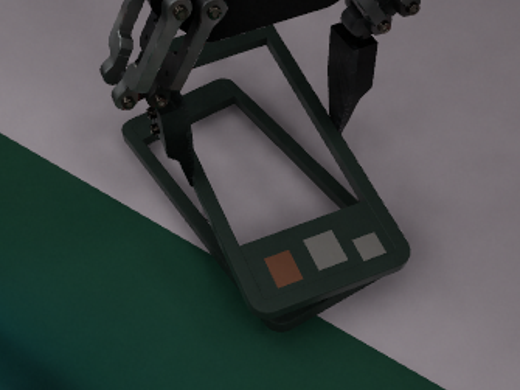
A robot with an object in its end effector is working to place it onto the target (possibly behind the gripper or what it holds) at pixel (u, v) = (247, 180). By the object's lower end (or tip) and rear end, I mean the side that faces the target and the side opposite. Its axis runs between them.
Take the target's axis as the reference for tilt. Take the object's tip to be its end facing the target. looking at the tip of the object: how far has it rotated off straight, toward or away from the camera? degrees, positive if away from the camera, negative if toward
+11°
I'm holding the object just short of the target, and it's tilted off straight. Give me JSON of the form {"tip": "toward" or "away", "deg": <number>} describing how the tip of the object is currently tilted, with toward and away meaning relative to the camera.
{"tip": "away", "deg": 11}
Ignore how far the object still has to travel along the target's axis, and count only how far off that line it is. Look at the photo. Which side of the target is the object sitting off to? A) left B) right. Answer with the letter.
B
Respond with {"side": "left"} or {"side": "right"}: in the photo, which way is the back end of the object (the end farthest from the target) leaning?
{"side": "right"}
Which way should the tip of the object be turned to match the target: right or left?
Right
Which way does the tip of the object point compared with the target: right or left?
Left
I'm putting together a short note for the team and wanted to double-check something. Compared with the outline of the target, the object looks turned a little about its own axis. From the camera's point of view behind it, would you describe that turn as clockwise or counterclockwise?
Clockwise
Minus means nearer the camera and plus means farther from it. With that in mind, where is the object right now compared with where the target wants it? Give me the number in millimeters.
-4 mm
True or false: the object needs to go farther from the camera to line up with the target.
True
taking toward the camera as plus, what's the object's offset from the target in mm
+4 mm
